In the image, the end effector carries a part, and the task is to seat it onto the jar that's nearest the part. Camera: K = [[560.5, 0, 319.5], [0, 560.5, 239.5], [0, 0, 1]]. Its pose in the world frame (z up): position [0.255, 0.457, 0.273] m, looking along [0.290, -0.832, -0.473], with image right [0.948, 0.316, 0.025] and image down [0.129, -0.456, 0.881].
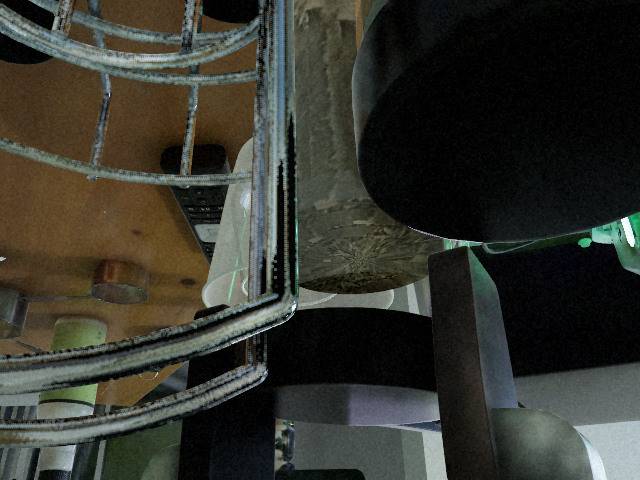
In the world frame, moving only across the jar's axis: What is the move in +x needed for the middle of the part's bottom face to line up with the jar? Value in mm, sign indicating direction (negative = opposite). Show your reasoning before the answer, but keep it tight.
Move right ≈ 2.7 mm, along [0.92, 0.39, 0.00]
Move away from the camera ≈ -1.7 mm, along [0.39, -0.92, 0.00]
x: 2.7 × 0.92 + -1.7 × 0.39 = 1.8 mm
Answer: 1.8

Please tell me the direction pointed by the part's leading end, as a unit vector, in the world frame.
[0.04, 0.05, -1.00]

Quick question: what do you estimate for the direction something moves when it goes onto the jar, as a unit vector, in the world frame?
[0.00, 0.00, -1.00]

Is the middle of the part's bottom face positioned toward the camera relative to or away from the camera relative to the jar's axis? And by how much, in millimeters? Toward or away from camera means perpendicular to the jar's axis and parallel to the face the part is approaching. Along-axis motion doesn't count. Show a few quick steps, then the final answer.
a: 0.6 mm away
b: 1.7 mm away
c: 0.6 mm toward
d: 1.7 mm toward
Leading end at (350, 344), jar at (358, 260)
Gap along the axis ≈ 17.7 mm
Pushed straight on, it lands at (346, 264)
Its miss has a component of 3.5 px away from the camera
Scale that way ≈ 2.04 px/mm
Offset = 3.5 / 2.04 = 1.7 mm
Answer: b

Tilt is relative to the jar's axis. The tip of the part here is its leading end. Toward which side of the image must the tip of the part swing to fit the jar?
Left

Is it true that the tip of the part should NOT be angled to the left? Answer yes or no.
no
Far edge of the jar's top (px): (359, 294)
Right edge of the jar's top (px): (447, 255)
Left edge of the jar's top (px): (271, 265)
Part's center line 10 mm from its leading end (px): (349, 395)
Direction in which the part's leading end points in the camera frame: [0.03, -0.90, 0.44]
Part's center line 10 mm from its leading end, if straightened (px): (352, 395)
